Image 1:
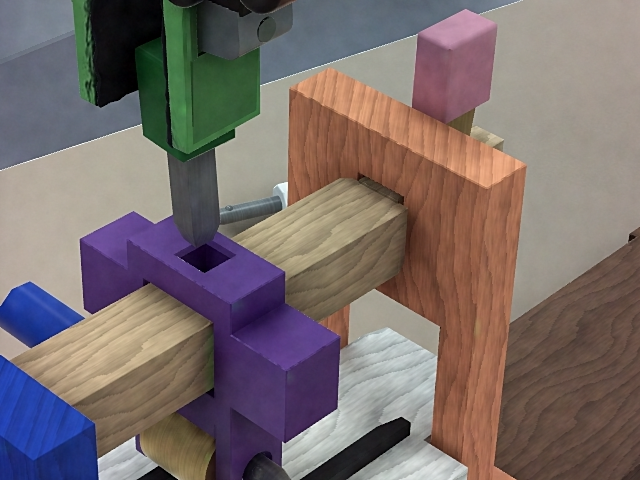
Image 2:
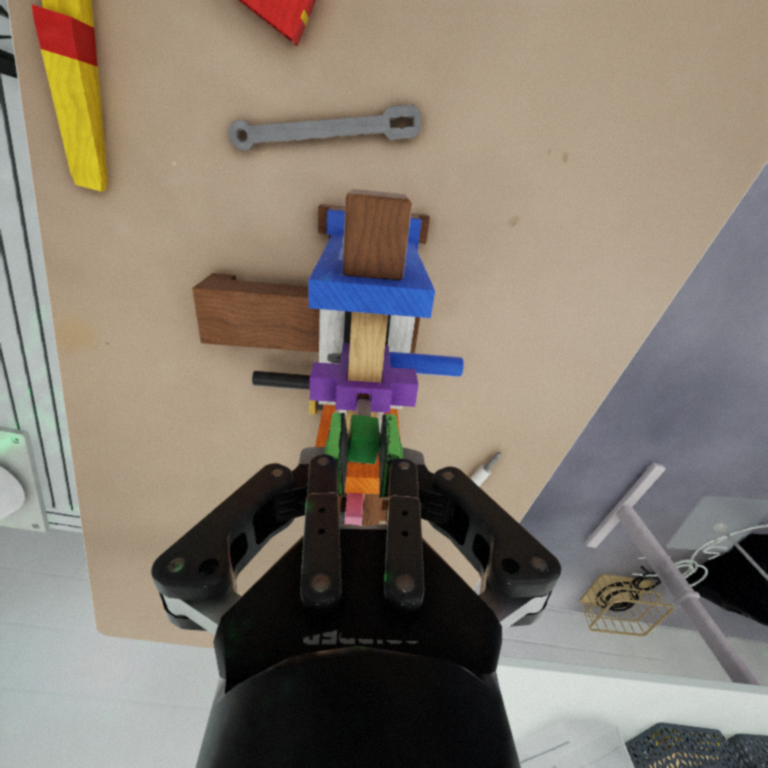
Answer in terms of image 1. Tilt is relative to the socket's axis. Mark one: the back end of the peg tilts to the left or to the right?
left
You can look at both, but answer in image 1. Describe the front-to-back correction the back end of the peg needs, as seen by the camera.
Leaning away from the camera
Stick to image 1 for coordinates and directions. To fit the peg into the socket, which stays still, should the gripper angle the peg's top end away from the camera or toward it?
Angle the top end 2 degrees away from the camera.
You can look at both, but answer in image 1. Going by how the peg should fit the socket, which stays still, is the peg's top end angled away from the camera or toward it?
The top end is angled 2 degrees toward the camera.
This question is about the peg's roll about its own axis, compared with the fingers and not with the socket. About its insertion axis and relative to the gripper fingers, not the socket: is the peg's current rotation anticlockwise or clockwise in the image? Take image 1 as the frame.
clockwise
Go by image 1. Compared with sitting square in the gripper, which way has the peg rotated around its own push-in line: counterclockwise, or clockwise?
It has rotated clockwise, by 7 degrees.
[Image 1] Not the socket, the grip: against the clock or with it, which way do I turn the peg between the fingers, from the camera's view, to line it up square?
against
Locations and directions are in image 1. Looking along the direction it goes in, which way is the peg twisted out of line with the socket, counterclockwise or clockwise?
It's twisted 6° clockwise out of line.
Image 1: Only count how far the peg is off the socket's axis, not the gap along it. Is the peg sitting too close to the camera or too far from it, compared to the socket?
Too close
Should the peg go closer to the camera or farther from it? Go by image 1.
Farther
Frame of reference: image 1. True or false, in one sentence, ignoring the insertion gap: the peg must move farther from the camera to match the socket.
True, it must move farther from the camera.
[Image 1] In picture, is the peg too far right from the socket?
No
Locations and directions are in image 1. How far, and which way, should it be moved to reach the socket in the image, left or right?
1.5 mm right
